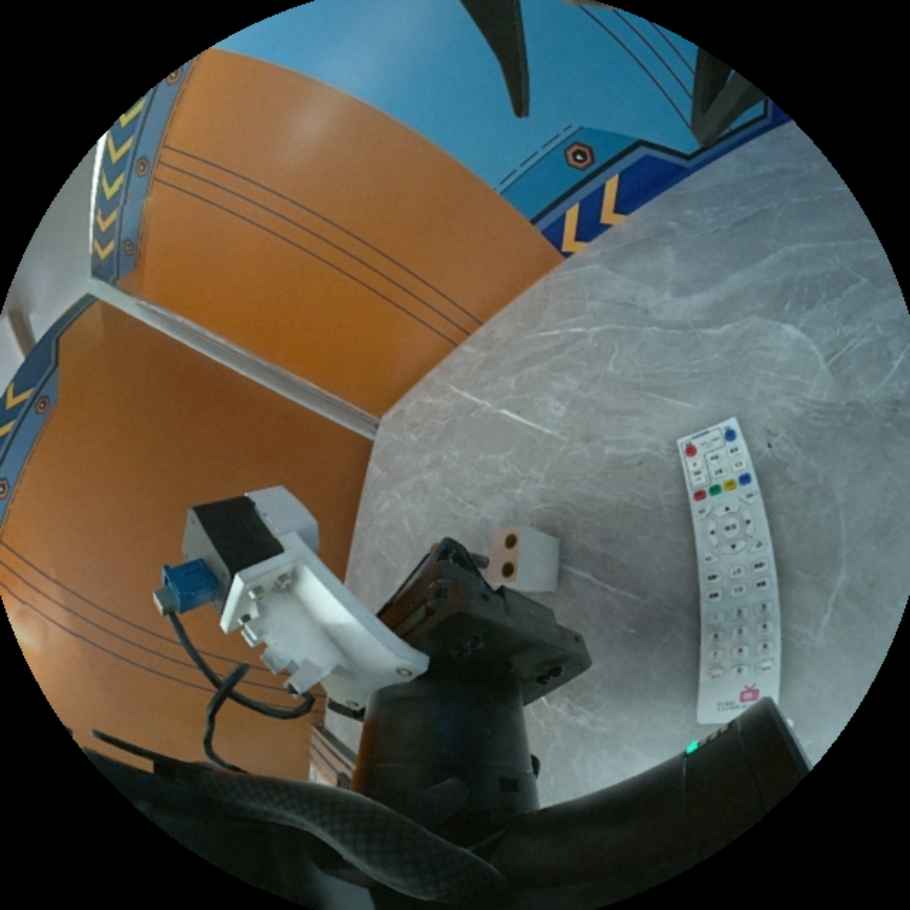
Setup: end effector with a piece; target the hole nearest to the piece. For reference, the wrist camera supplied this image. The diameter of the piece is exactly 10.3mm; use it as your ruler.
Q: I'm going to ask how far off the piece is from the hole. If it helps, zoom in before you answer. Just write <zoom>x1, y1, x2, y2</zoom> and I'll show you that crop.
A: <zoom>430, 480, 580, 630</zoom>
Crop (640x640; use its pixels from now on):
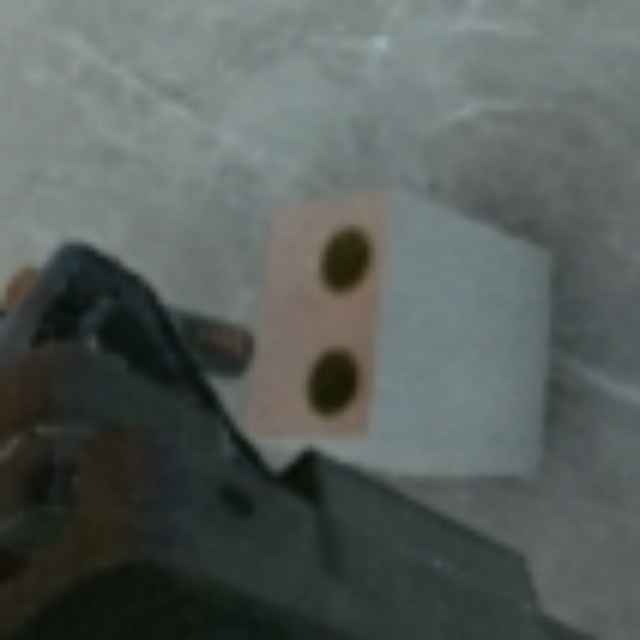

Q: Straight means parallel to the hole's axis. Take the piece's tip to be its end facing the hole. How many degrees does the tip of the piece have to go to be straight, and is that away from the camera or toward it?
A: 4°, toward the camera

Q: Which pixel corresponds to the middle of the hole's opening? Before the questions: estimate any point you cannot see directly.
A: (332, 382)

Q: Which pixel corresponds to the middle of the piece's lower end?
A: (233, 352)

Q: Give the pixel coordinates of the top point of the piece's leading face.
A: (241, 321)

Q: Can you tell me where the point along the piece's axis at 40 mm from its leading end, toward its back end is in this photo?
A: (40, 305)

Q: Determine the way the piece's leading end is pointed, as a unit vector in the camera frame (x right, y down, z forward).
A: [0.73, 0.37, 0.57]

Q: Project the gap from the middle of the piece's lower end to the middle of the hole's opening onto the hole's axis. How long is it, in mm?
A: 23.8 mm

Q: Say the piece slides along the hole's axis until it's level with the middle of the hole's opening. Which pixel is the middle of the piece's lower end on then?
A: (332, 380)
